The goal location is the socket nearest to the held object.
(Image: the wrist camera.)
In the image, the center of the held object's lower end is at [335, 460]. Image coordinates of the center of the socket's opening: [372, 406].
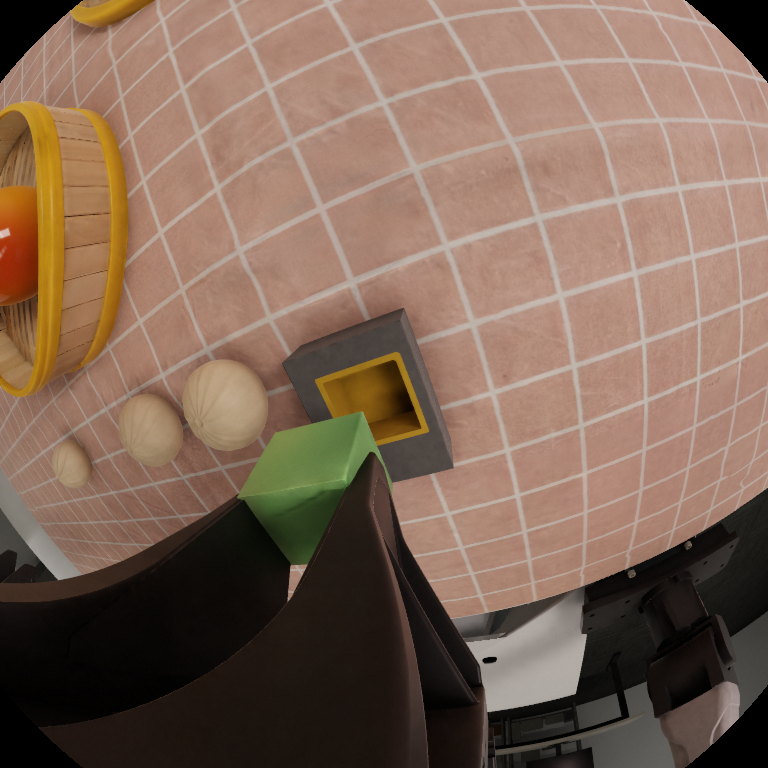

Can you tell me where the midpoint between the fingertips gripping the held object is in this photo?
[325, 467]
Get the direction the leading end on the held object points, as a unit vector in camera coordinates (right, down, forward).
[0.04, -0.45, 0.89]
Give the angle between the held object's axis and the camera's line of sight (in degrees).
41°
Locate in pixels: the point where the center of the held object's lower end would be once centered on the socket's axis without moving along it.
[357, 455]
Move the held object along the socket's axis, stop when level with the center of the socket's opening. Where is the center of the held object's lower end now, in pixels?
[354, 410]
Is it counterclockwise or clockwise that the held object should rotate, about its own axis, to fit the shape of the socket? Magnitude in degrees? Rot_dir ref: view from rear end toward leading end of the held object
counterclockwise, 4°
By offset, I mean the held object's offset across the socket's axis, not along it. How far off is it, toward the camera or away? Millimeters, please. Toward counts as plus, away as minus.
-5.3 mm
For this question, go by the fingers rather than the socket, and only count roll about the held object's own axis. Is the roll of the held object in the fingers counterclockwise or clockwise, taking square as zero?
counterclockwise
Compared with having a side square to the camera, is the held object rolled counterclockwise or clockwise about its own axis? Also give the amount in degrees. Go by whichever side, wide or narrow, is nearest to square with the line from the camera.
counterclockwise, 34°
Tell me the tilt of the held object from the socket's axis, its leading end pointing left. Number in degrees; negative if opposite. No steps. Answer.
5
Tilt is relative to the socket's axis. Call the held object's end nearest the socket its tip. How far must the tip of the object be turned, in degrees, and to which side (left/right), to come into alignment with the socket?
5 degrees, right
